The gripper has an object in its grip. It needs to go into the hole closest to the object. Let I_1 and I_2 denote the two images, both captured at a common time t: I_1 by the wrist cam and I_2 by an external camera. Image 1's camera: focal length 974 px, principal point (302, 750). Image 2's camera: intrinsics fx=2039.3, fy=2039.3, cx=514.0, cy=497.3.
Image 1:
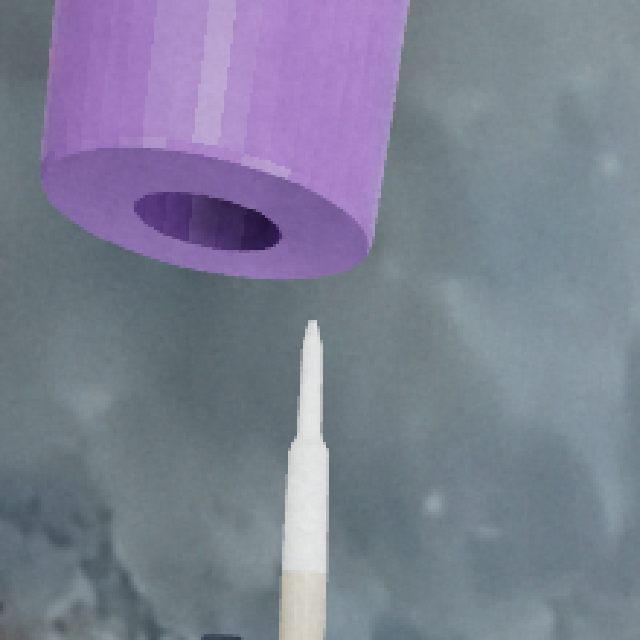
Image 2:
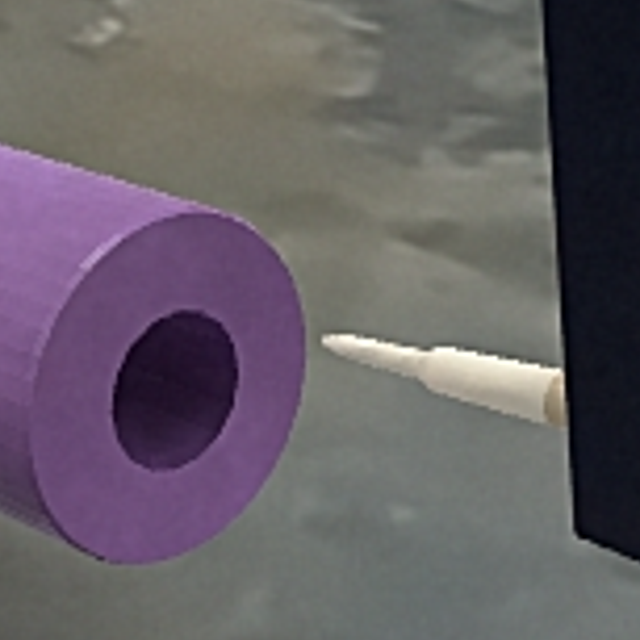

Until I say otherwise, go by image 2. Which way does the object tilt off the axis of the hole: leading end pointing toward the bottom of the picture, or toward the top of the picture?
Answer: Down
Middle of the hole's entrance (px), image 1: (208, 223)
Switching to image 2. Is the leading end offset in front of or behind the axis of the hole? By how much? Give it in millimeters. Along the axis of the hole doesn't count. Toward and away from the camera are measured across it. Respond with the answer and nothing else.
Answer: 6 mm behind
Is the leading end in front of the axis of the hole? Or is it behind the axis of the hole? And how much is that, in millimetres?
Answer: 6 mm behind
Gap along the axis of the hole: 6 mm
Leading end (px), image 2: (324, 341)
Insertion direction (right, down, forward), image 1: [0.15, -0.97, -0.17]
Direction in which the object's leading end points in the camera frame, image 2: [-0.84, -0.23, 0.50]
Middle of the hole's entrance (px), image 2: (176, 391)
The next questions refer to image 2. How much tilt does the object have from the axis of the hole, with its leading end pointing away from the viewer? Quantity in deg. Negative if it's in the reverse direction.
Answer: -5
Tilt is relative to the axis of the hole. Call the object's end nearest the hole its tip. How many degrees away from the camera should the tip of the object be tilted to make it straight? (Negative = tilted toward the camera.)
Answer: 5°
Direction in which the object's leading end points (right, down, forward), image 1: [0.04, -0.98, -0.19]
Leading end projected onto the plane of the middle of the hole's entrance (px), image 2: (266, 321)
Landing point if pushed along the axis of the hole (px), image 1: (324, 242)
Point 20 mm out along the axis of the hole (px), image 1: (176, 479)
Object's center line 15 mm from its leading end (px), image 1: (306, 511)
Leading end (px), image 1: (312, 321)
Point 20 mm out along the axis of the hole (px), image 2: (381, 469)
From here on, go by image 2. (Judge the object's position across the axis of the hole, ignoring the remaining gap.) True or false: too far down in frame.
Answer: False
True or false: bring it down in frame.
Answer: True
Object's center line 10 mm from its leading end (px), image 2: (437, 368)
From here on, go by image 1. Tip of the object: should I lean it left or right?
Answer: Right.
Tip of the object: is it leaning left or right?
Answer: Left.
